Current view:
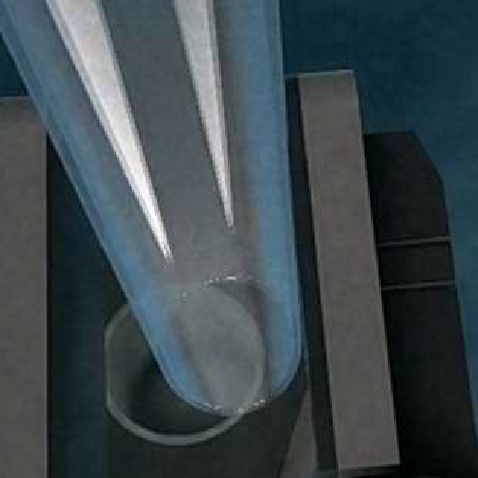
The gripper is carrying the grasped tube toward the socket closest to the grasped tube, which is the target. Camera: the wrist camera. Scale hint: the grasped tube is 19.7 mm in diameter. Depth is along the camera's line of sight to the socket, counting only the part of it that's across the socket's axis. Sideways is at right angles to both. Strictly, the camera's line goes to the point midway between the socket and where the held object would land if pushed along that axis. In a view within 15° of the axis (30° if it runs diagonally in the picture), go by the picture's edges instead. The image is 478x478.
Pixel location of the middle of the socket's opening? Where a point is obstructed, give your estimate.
(180, 361)
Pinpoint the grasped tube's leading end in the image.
(229, 345)
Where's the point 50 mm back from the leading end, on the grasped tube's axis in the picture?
(196, 218)
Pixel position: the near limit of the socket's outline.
(204, 431)
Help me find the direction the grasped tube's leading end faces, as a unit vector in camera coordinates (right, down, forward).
[0.01, 0.30, 0.95]
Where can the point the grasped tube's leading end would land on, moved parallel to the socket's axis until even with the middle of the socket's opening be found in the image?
(231, 348)
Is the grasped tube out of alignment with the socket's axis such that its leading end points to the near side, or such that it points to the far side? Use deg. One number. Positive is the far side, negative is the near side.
4
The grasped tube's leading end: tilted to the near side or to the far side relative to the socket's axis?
Far side
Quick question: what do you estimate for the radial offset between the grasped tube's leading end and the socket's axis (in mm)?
7.2 mm
